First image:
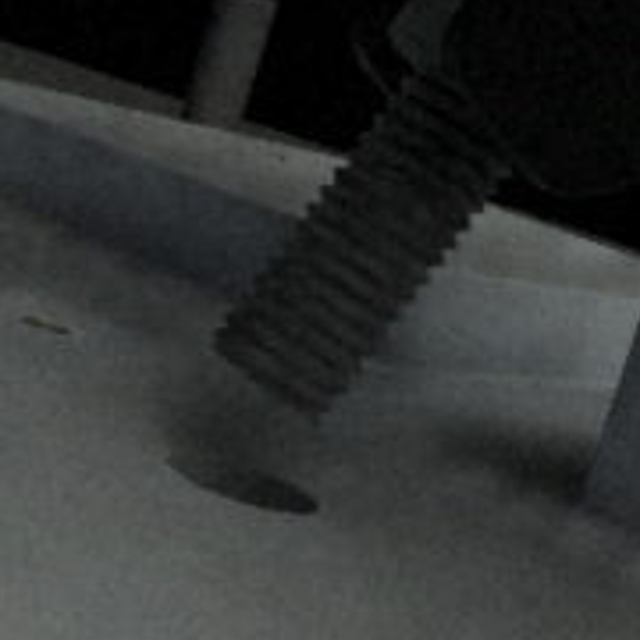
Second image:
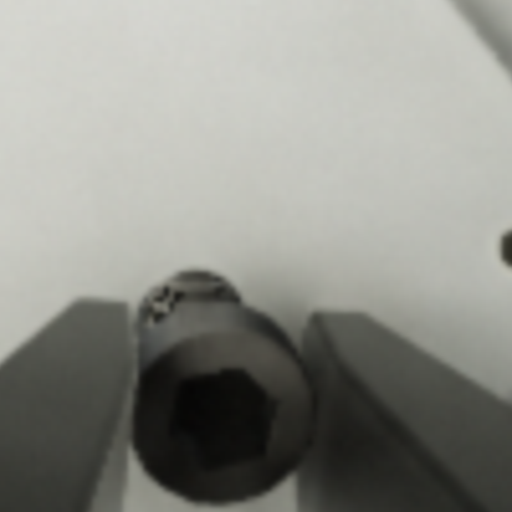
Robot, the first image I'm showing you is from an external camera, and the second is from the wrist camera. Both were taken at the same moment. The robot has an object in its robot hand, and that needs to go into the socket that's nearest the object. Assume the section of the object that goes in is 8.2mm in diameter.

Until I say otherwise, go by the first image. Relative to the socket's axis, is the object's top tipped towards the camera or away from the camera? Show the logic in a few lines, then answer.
If it were straight, the object would be seen about 80° from end-on
It's seen about 86° from end-on
Its top leans 86 - 80 = 6° away from the camera, so its bottom points towards the camera
Answer: away
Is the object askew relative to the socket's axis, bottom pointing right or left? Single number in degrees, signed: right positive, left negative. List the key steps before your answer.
Bottom at [263, 383]
10 mm back along its center line: [369, 242]
If it were straight, that would be at [316, 215]
The difference has a component of 59.3 px right
At about 17.78 px/mm, that's 59.3 / 17.78 = 3.3 mm
Its top leans asin(3.3 / 10) = 19° that way, so its bottom points left
Answer: -19
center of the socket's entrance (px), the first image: [242, 480]
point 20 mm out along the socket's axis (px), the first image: [348, 145]
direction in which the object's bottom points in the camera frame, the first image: [-0.60, 0.80, -0.01]
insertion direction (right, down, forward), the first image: [-0.30, 0.95, 0.09]
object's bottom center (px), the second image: [194, 314]
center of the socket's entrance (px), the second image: [186, 326]
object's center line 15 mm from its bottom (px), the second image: [208, 364]
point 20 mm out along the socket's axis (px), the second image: [207, 302]
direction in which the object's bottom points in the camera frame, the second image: [0.05, -0.12, 0.99]
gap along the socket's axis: 5.7 mm
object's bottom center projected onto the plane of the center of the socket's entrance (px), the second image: [188, 320]
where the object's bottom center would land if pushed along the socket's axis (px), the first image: [233, 477]
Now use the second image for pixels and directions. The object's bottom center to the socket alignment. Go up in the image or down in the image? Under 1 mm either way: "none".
none
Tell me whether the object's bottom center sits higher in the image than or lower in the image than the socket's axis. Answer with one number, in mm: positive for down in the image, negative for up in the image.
-0.5
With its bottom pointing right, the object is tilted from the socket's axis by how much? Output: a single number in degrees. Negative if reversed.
1
